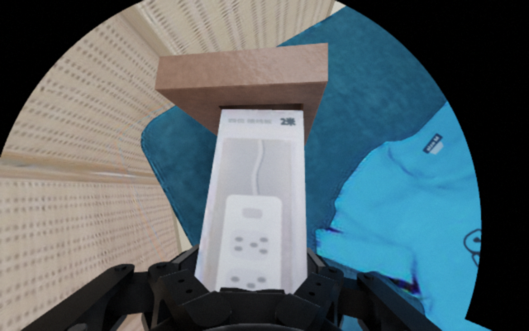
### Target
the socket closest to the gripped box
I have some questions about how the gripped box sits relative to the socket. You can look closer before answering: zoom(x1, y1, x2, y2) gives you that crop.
zoom(90, 50, 360, 320)
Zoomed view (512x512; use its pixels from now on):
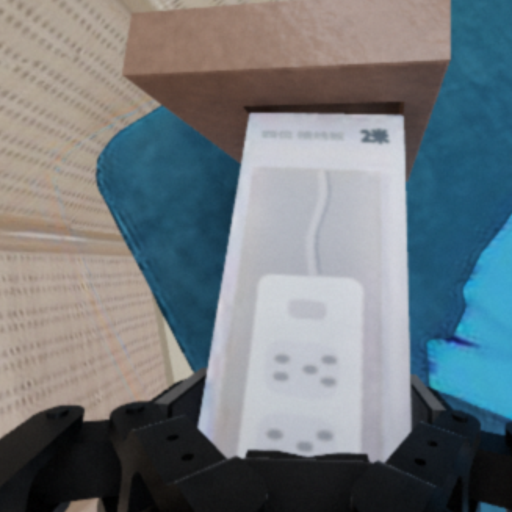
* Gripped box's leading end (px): (328, 146)
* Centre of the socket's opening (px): (330, 132)
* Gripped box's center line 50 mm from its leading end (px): (323, 226)
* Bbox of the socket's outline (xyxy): [242, 101, 405, 152]
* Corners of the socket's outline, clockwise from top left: (242, 106), (405, 101), (396, 152), (281, 152)
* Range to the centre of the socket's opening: 19.6 cm
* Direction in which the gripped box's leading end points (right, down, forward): [0.06, -0.95, 0.32]
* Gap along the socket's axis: 9.5 mm
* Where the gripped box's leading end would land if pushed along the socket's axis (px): (329, 131)
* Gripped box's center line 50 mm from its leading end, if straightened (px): (324, 229)

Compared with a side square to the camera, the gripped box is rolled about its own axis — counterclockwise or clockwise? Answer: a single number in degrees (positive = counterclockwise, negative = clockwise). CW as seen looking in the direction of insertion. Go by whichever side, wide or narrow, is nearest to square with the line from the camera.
5

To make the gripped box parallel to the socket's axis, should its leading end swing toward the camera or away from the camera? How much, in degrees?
Toward, 11°

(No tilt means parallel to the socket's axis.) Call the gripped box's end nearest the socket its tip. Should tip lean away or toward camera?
toward

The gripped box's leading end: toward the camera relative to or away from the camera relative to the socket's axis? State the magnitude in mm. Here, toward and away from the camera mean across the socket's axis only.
Hard to tell from this view: somewhere between 8.0 mm toward and 2.0 mm away. A closer look or another angle would help.

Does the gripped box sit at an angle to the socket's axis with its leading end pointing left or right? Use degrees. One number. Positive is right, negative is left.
1

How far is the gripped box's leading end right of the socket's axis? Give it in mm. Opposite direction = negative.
-0.5

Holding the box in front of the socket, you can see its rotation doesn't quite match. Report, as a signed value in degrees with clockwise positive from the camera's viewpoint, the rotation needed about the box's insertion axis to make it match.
-5 degrees

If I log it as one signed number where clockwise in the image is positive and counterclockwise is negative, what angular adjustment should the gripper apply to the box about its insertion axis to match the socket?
-5°
